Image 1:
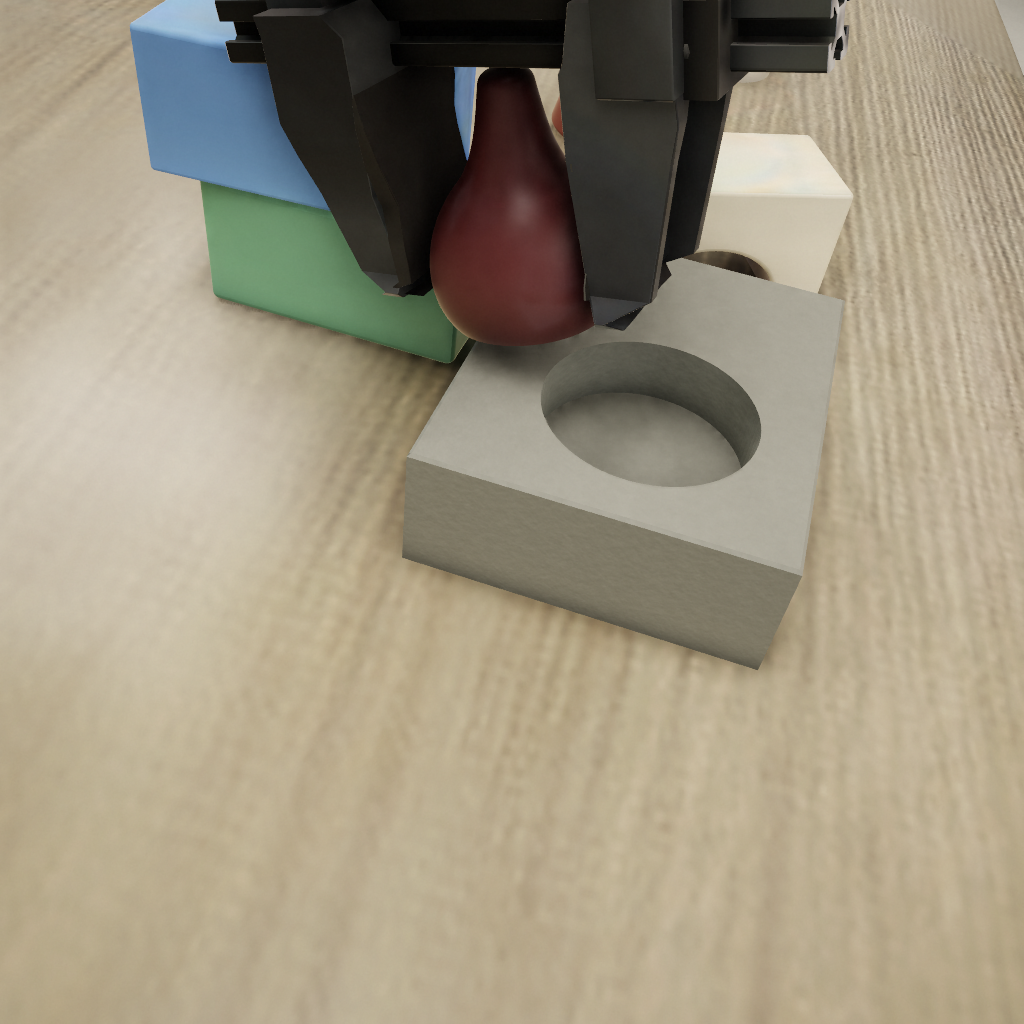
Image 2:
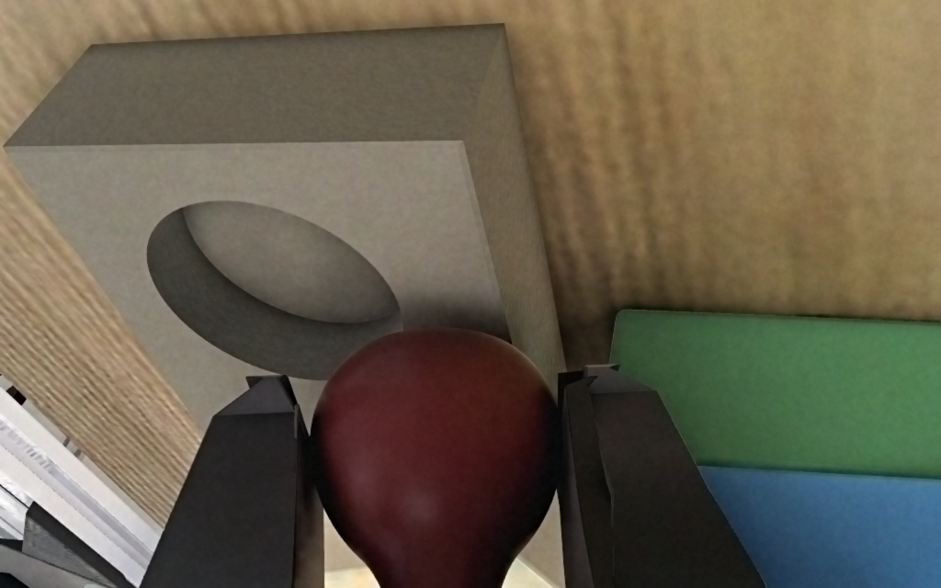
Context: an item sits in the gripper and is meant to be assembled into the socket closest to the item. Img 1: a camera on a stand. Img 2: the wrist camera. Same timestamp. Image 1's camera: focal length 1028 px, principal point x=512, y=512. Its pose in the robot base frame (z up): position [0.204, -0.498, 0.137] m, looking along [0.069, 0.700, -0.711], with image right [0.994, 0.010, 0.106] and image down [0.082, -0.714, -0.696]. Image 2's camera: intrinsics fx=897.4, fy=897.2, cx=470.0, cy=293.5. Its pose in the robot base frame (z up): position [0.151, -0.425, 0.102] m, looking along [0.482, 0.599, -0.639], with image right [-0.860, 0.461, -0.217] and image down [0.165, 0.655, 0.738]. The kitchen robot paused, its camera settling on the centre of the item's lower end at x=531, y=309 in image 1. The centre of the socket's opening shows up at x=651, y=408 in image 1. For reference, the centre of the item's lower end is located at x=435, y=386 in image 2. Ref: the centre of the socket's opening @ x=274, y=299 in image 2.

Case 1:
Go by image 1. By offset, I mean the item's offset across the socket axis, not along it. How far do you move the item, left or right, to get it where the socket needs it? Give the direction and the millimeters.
24 mm right

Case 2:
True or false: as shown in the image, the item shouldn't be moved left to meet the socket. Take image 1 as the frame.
True

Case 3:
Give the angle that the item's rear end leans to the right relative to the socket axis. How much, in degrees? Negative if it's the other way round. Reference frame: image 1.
-14.0

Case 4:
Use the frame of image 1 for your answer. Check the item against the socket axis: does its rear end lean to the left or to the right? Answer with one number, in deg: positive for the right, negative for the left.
-14.0

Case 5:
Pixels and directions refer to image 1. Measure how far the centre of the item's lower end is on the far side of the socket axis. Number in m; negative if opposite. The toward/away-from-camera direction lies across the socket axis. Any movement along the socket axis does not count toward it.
0.011

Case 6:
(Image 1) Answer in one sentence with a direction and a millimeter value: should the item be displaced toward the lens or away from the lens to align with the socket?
It should be displaced 11 mm toward the lens.

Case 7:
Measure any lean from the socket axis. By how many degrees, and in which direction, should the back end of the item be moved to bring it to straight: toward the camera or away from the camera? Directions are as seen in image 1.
7.3°, toward the camera

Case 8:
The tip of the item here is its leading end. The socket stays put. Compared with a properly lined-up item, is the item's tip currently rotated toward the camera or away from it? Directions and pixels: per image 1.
The tip is rotated 7.3° toward the camera.
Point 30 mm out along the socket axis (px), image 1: x=690, y=258
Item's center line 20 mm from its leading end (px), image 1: x=518, y=198
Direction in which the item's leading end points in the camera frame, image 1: [0.11, 0.80, 0.59]
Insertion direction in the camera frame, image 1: [-0.11, 0.70, 0.71]
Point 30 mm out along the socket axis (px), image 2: x=188, y=479
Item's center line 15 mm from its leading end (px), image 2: x=438, y=486
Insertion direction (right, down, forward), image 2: [0.22, -0.74, 0.64]
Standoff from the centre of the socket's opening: 0.008 m
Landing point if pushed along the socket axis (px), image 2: x=449, y=340
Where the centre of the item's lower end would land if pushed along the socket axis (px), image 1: x=525, y=347
